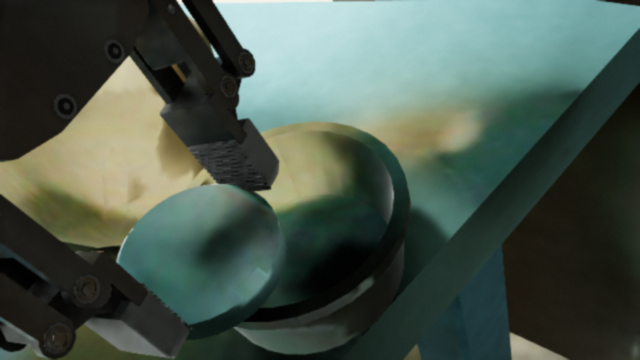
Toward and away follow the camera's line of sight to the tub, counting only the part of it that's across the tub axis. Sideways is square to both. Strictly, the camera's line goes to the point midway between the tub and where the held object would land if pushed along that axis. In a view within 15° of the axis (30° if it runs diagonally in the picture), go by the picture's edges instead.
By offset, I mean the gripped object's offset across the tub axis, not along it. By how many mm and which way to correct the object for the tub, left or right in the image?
25.6 mm right
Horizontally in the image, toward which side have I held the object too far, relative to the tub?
The left.
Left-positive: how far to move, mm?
-25.6 mm
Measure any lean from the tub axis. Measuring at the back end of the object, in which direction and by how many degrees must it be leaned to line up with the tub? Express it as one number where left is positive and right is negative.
+3°
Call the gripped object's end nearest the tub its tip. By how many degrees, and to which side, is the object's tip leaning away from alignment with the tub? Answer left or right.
3 degrees, left
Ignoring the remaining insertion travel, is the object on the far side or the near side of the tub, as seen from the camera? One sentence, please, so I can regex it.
It is on the near side.
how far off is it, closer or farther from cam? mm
closer, 8.6 mm
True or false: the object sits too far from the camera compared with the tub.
False
